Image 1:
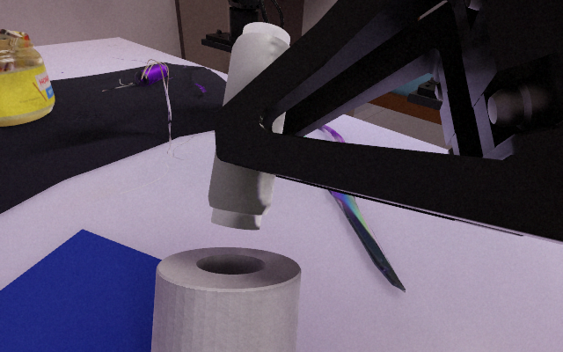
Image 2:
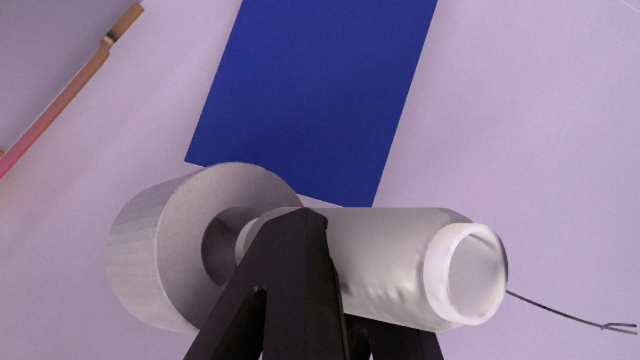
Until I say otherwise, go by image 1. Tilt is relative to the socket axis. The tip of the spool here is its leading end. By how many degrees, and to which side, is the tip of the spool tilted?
5.6° to the left
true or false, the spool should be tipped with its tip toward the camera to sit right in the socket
false
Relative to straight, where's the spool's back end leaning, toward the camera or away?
It's leaning away from the camera.
